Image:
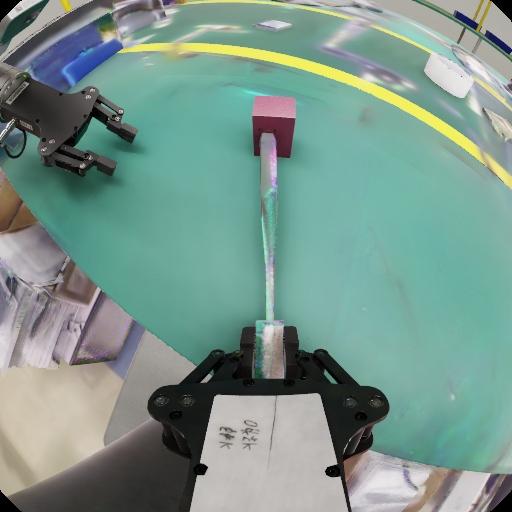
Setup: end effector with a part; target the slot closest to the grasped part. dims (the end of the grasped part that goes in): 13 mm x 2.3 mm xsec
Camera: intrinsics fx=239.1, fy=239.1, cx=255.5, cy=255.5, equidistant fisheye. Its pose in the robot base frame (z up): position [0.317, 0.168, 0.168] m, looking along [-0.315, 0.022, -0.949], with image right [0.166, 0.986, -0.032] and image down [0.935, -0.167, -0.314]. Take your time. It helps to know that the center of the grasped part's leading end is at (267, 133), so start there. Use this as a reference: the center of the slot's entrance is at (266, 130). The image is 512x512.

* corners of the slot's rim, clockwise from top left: (258, 128), (275, 129), (275, 132), (258, 131)
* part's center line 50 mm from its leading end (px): (268, 184)
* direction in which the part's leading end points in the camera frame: [0.01, -0.97, 0.24]
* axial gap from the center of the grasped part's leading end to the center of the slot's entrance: 2.0 mm
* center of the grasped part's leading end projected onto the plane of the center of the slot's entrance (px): (267, 132)
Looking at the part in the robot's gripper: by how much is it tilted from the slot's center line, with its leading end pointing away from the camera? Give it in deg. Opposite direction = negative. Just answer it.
-4
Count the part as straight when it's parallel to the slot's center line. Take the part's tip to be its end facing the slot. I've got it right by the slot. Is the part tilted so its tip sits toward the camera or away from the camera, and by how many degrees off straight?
Tip toward the camera, 4°
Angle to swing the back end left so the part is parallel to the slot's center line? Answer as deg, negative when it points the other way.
5
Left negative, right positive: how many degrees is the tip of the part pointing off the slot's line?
-5°
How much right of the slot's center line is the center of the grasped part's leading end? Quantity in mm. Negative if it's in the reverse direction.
0.8
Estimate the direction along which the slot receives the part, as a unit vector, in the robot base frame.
[-0.97, 0.25, 0.00]
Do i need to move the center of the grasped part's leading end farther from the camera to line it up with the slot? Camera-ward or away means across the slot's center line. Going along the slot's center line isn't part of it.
no
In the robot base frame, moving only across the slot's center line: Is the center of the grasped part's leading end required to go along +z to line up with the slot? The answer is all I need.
yes
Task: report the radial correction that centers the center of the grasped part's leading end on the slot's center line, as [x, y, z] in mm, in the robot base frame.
[-0.2, -0.7, 2.1]
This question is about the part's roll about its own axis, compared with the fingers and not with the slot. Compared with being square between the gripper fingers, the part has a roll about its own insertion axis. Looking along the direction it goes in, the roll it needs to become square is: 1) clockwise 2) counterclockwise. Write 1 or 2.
2
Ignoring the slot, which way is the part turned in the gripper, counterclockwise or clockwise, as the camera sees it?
It's turned clockwise in the gripper.
